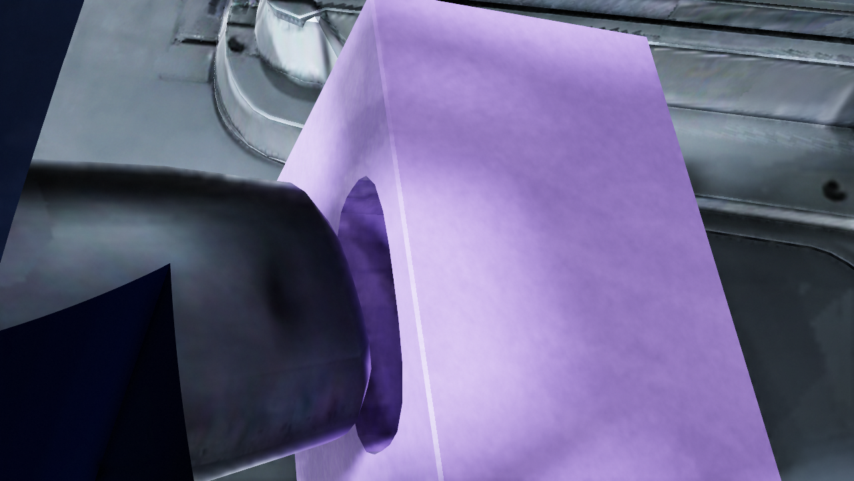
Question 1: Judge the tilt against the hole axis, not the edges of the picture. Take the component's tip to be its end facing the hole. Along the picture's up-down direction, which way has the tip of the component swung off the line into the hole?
Upward
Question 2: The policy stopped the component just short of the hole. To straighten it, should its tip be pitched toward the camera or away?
Its tip should be pitched toward the camera.
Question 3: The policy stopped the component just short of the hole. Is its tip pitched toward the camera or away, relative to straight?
Its tip is pitched away from the camera.
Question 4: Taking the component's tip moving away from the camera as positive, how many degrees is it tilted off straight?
19°
